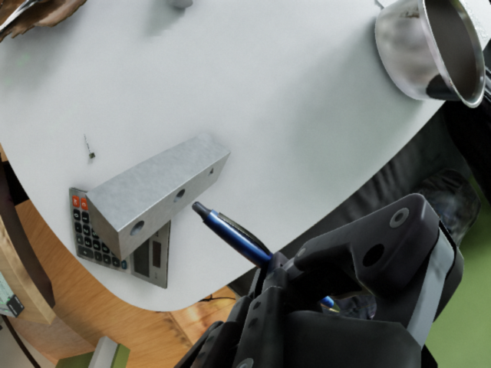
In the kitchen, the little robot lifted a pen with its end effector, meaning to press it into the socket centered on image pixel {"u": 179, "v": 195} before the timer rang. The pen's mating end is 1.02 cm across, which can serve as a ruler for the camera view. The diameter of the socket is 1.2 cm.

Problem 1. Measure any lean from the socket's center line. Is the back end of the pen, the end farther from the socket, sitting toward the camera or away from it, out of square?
Away from it
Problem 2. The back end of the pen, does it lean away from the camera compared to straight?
Yes
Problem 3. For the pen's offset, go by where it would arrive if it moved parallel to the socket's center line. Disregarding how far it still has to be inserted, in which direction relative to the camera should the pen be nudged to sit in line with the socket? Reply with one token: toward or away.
away
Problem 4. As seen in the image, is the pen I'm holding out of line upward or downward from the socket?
upward
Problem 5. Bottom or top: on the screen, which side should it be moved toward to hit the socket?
bottom
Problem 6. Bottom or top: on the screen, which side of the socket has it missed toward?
top
